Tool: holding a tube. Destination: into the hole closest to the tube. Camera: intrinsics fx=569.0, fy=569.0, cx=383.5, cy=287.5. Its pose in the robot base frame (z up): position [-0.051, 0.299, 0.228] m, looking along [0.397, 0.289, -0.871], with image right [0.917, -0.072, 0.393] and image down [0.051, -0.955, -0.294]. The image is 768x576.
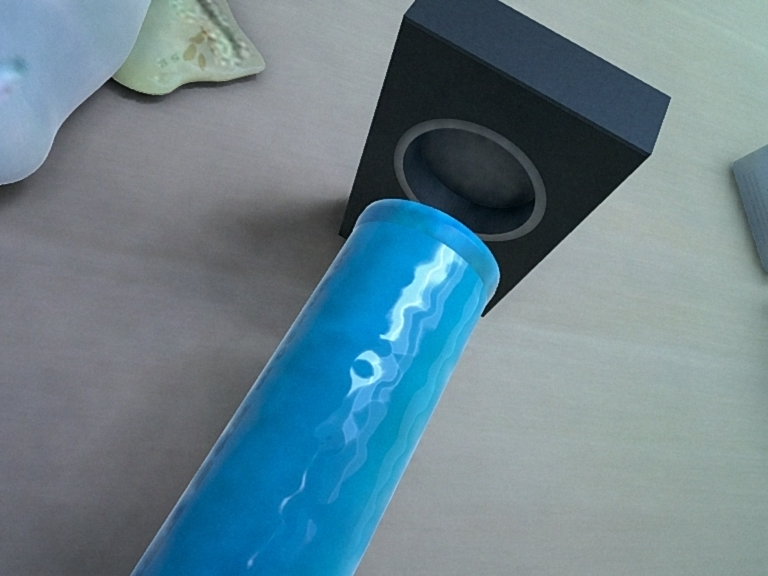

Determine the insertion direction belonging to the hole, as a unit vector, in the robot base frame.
[0.55, 0.83, 0.00]
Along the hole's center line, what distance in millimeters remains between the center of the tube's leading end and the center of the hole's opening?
34.6 mm
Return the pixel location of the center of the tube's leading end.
(430, 248)
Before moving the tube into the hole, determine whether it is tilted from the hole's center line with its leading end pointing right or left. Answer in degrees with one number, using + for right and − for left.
0
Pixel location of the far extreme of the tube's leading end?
(414, 277)
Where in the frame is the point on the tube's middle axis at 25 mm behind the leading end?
(392, 314)
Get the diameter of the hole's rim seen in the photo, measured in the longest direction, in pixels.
141
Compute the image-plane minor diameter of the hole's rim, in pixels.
94
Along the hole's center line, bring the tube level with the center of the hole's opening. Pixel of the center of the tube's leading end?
(472, 172)
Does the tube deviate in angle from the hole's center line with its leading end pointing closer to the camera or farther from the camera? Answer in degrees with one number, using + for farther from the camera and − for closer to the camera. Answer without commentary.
-4
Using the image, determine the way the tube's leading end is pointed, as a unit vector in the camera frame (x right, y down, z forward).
[0.46, -0.79, 0.40]
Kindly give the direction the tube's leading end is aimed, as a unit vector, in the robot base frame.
[0.54, 0.84, 0.07]
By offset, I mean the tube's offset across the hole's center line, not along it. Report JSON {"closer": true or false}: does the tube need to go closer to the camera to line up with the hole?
{"closer": false}
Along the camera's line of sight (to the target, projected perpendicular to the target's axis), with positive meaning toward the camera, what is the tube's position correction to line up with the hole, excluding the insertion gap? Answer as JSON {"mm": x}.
{"mm": -7.4}
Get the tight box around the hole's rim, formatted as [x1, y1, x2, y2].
[402, 128, 535, 234]
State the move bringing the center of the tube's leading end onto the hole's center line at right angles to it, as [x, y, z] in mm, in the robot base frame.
[1.8, -1.2, -7.1]
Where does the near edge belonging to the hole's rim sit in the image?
(491, 139)
